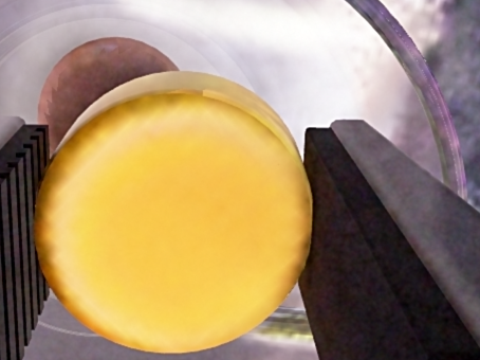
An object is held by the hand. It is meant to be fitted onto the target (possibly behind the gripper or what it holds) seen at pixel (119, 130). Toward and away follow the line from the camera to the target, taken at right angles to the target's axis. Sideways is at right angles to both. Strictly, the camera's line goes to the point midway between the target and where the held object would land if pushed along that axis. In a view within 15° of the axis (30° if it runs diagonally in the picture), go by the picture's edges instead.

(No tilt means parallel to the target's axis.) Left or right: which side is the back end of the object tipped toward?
Left
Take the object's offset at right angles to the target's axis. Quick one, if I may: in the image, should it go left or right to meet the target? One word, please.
left
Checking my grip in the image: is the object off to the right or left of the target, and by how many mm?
Right, 4 mm
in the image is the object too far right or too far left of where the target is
too far right
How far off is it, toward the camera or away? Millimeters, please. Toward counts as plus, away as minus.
-5 mm
